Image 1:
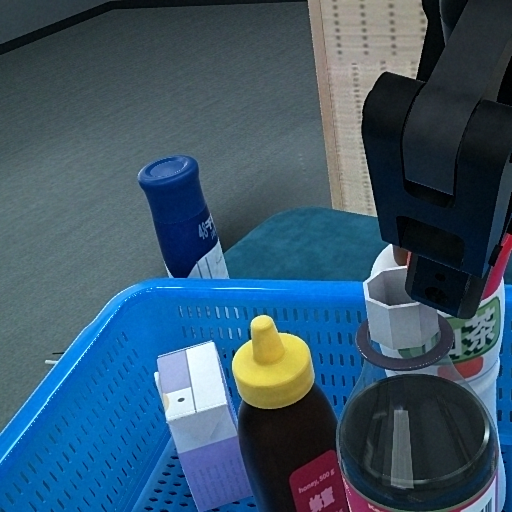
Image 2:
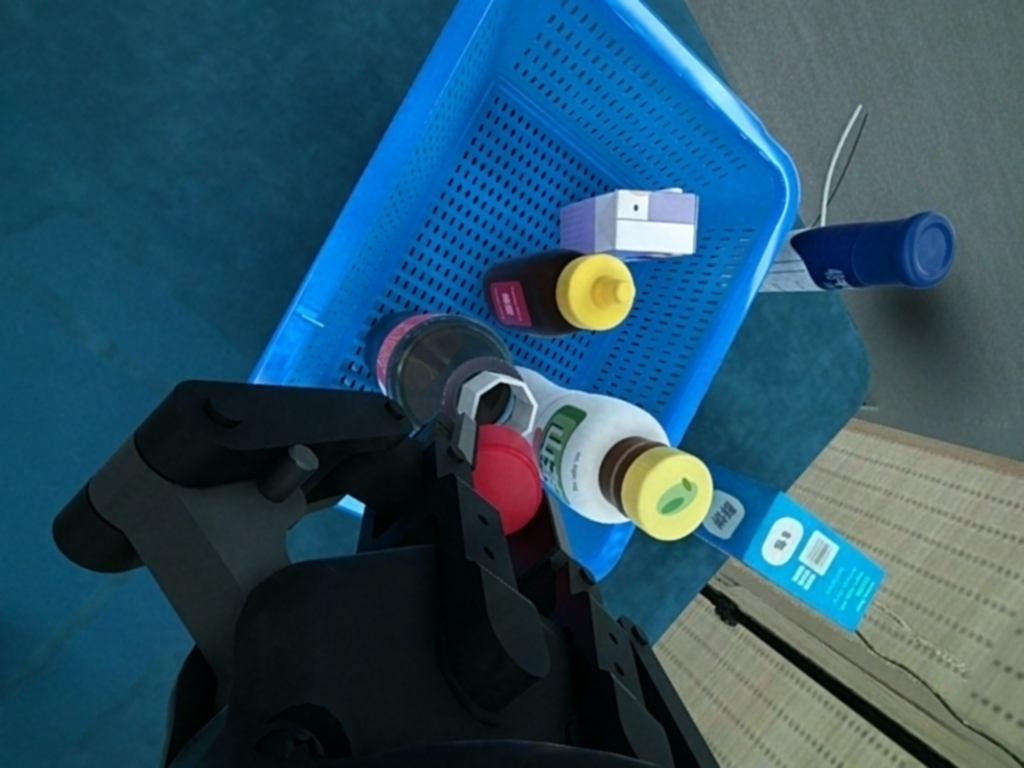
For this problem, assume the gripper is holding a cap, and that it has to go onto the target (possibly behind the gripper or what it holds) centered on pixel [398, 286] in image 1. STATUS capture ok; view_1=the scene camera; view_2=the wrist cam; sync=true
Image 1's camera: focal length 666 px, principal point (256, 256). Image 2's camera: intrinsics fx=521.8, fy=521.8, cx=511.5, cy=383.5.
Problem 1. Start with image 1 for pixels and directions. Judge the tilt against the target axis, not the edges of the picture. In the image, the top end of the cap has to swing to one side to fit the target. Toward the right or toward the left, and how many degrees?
Toward the left, 9.9°
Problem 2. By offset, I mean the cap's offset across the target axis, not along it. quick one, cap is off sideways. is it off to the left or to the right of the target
to the right
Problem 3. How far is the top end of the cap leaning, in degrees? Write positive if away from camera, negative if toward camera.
-14.6°
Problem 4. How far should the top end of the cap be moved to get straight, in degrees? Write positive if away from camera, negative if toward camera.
+14.6°
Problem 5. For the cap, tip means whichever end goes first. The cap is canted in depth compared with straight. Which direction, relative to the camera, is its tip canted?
Away from the camera
